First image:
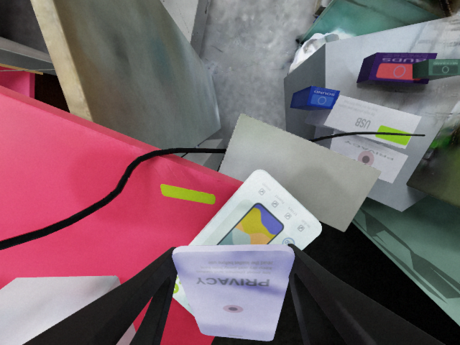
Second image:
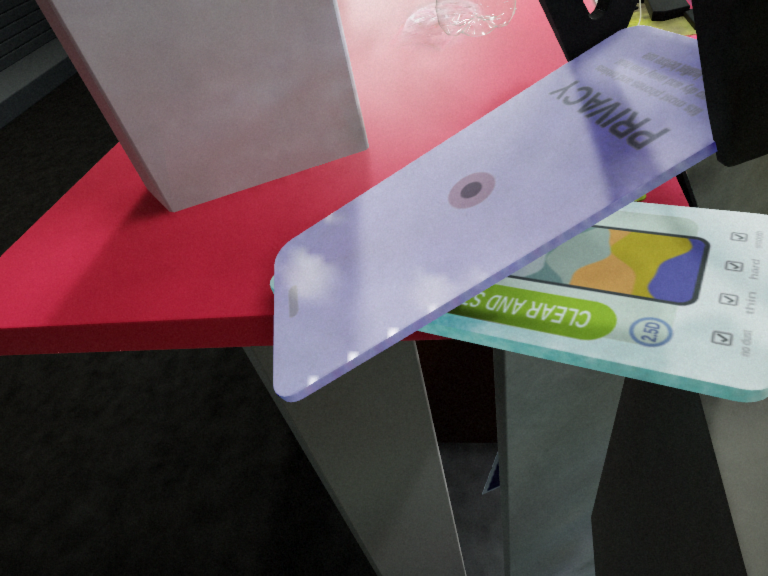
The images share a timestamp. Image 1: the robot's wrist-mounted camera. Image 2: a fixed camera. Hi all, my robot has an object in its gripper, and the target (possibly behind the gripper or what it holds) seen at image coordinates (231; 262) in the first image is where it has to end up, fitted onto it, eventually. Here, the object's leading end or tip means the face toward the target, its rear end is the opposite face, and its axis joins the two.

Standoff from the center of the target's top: 27.5 mm
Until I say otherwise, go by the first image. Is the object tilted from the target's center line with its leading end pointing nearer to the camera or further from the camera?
Nearer
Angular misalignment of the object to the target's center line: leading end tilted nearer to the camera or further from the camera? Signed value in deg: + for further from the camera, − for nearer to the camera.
-19
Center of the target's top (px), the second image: [508, 253]
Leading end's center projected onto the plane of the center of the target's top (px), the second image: [481, 267]
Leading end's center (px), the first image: [233, 302]
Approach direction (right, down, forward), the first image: [0.06, -0.29, 0.95]
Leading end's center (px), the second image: [476, 199]
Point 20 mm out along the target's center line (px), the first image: [230, 282]
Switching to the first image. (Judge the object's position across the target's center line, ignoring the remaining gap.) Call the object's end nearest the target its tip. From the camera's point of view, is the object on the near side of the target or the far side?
The far side.
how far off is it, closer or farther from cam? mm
farther, 10.9 mm
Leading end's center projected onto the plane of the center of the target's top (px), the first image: [235, 272]
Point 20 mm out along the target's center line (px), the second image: [508, 204]
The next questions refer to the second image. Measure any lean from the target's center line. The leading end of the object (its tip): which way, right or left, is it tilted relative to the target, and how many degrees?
Right, 18°
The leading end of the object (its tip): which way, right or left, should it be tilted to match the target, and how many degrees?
Left, 18°
